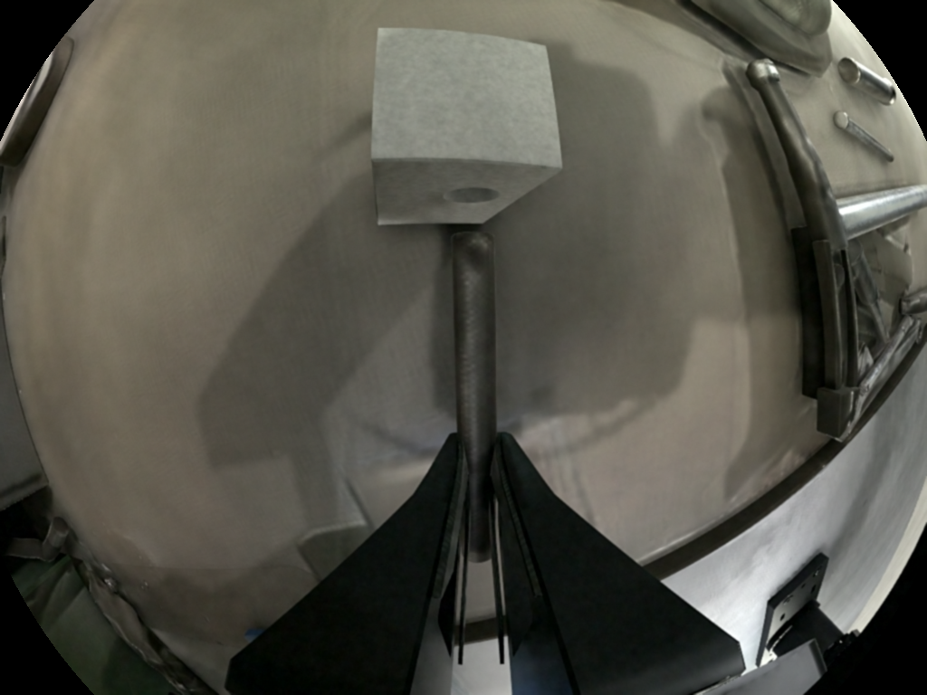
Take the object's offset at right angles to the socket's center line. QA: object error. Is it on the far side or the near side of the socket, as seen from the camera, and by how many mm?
Near side, 4.3 mm
